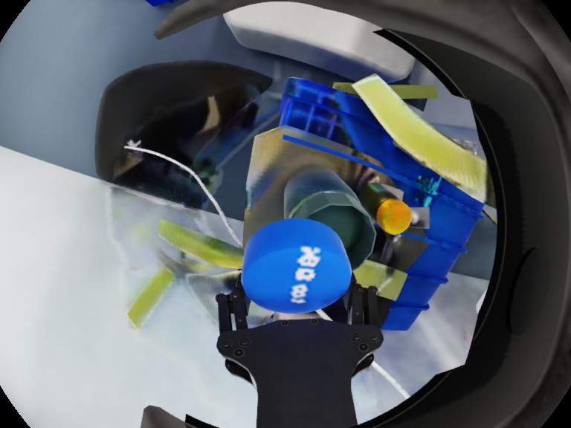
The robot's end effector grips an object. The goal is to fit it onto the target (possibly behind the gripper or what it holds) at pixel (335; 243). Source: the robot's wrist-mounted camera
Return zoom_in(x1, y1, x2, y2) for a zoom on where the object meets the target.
zoom_in(190, 170, 430, 410)
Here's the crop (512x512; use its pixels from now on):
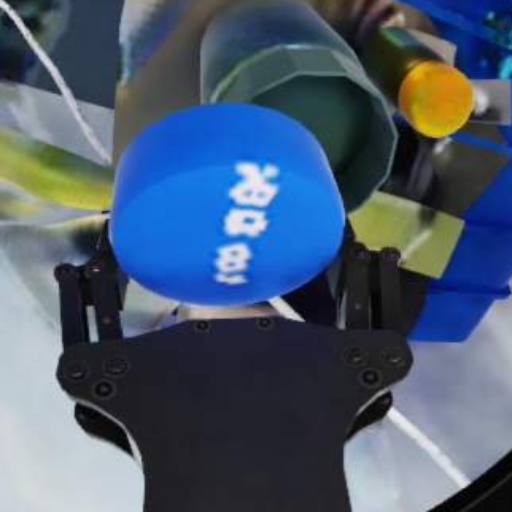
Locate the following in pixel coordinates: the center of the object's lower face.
(222, 188)
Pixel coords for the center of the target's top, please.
(311, 156)
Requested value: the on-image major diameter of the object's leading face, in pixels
211
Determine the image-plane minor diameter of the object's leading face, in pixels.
149
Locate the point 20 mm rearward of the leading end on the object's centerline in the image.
(226, 232)
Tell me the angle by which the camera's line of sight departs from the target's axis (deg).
32.8
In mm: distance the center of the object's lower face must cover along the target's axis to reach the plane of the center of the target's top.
9 mm
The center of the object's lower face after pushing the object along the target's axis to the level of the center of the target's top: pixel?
(221, 174)
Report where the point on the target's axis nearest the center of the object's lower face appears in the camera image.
(316, 169)
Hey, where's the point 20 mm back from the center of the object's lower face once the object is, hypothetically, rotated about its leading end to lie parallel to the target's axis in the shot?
(225, 223)
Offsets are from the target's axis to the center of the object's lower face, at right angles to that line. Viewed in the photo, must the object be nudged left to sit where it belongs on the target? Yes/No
No
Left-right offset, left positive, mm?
33 mm
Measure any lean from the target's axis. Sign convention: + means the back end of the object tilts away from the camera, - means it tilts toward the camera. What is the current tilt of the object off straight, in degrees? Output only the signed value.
+11.0
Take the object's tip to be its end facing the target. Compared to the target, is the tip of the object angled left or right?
Right.
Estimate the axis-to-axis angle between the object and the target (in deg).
11.2
